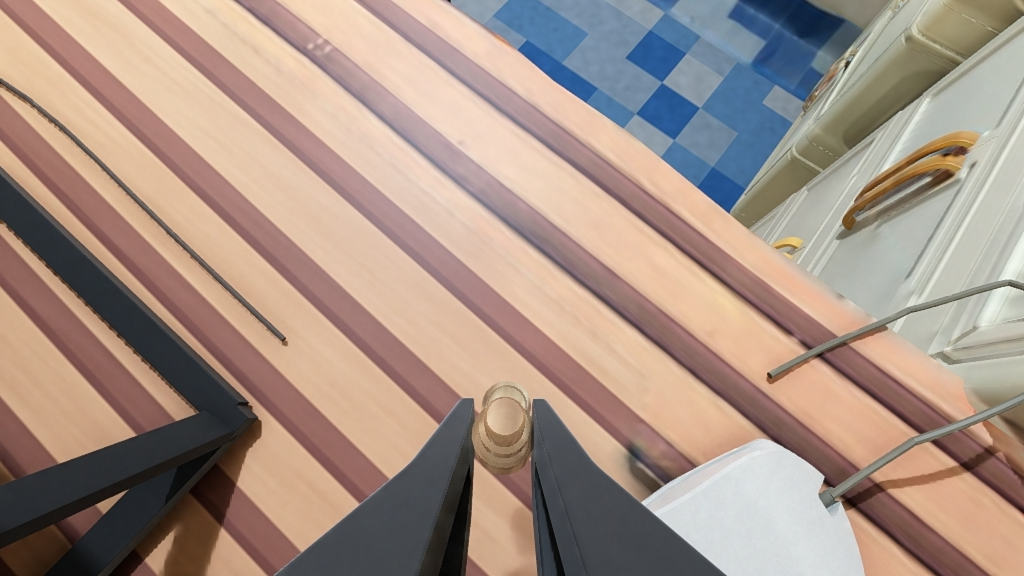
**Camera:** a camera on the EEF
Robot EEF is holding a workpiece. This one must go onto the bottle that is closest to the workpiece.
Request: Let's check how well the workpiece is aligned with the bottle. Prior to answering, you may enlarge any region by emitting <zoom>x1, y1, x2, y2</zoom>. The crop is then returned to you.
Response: <zoom>420, 350, 620, 550</zoom>
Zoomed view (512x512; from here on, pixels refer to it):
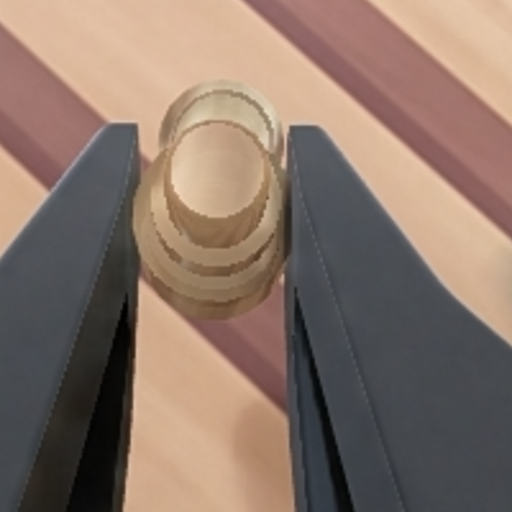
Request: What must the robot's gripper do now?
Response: Tilt the workpiece's rear end 13° toward the bottom of the picture, pivoting on its leading end. Shift the workpiece 1.0 mm to the right and 9.1 mm toward the top of the picture. Then push it straight on.
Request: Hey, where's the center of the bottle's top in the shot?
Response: [223, 142]
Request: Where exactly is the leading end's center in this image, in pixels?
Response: [214, 241]
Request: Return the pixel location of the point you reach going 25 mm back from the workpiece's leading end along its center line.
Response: [216, 182]
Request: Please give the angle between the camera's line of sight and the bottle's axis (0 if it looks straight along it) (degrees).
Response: 1°
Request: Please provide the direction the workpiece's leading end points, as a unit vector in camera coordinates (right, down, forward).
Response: [-0.02, 0.47, 0.88]
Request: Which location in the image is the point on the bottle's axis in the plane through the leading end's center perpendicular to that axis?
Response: [225, 141]
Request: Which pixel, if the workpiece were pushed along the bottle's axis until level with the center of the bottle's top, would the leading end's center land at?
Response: [213, 236]
